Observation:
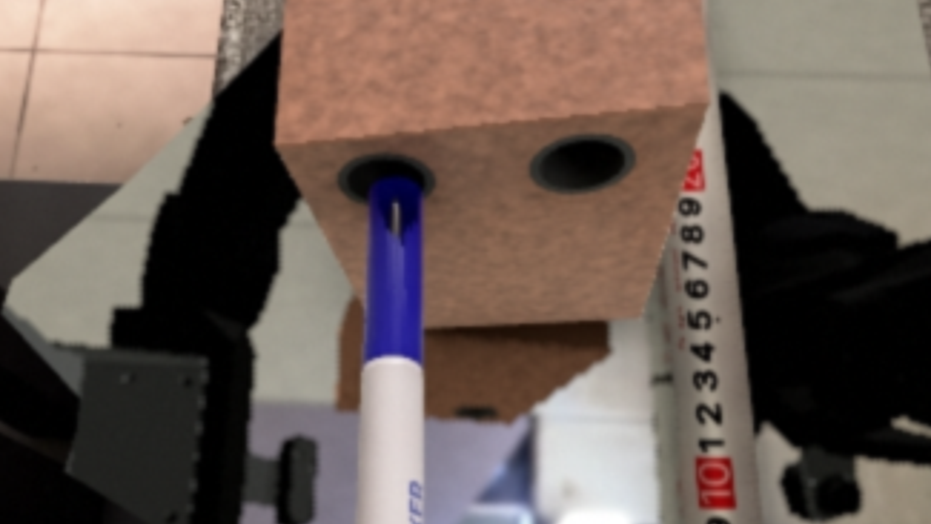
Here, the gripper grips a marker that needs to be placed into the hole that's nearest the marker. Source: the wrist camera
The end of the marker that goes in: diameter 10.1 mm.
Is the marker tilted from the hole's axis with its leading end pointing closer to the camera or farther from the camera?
farther
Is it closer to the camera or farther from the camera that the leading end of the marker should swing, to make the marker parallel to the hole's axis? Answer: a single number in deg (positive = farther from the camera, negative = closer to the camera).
-11
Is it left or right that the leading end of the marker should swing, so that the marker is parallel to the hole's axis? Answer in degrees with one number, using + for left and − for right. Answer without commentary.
-1
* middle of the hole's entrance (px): x=386, y=182
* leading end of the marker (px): x=395, y=194
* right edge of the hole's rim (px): x=426, y=183
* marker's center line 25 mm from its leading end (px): x=393, y=304
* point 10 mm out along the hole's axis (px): x=384, y=229
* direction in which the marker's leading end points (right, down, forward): [0.02, -0.91, 0.42]
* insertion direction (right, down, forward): [0.03, -0.97, 0.24]
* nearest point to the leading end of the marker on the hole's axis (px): x=385, y=200
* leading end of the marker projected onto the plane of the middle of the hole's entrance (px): x=396, y=176
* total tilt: 11 degrees
